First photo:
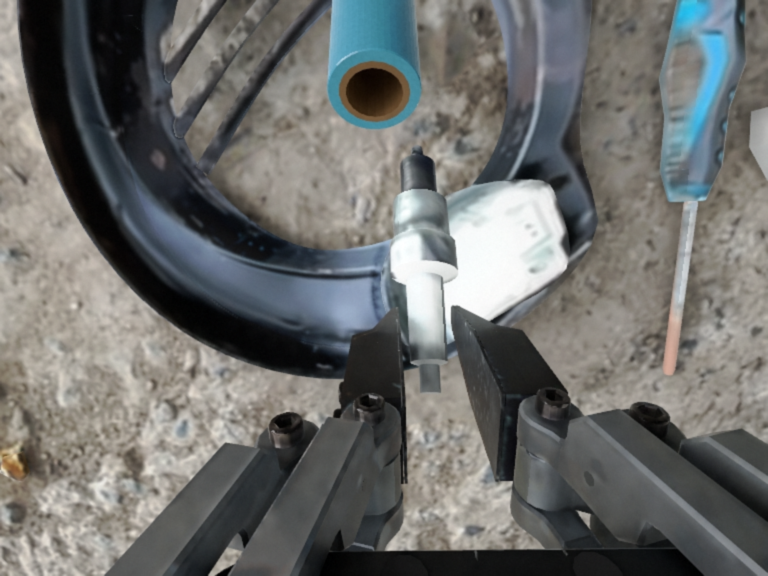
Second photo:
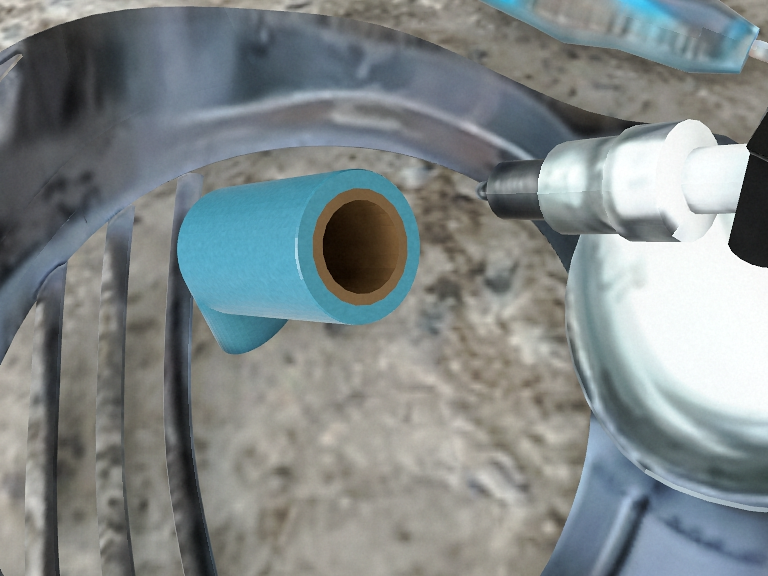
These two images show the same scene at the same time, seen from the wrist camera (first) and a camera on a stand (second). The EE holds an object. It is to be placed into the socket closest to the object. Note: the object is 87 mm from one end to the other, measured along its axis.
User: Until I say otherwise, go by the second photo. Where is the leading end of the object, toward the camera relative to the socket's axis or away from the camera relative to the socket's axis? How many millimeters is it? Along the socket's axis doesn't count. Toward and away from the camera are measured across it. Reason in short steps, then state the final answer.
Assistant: The second photo: leading end at (481, 191), socket at (362, 247)
The first photo: leading end at (416, 148), socket at (374, 93)
Let g be the gap along the axis, d the offset away from the second photo's camera, and s the offset downward in the second photo
s ≈ -11.0 mm
In the second photo it looks 26.3 mm out along the axis: 0.61 g + 0.79 d + 0.03 s = 26.3
In the first photo it looks 15.2 mm across the axis (right is positive): 0.78 d - 0.62 s = 15.2
Solving: g = 29.7 mm, d = 10.7 mm
=> away, 10.7 mm

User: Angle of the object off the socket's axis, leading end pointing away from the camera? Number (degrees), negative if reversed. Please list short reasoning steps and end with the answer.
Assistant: If it were straight, the object would be seen about 45° from end-on
It's seen about 47° from end-on
Its rear end leans 47 - 45 = 2° away from the camera, so its leading end points toward the camera
=> -2
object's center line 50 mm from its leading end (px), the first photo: (424, 275)
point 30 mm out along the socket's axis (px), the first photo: (374, 152)
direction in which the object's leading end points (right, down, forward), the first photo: [-0.02, -0.93, 0.36]
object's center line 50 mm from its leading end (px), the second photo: (692, 180)
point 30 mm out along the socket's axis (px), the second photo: (448, 244)
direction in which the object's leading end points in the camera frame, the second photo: [-0.65, -0.05, 0.76]
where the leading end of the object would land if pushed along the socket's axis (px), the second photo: (393, 199)
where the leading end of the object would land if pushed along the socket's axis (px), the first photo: (413, 89)

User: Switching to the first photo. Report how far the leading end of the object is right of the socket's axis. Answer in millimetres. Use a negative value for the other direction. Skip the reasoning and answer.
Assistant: 15.3
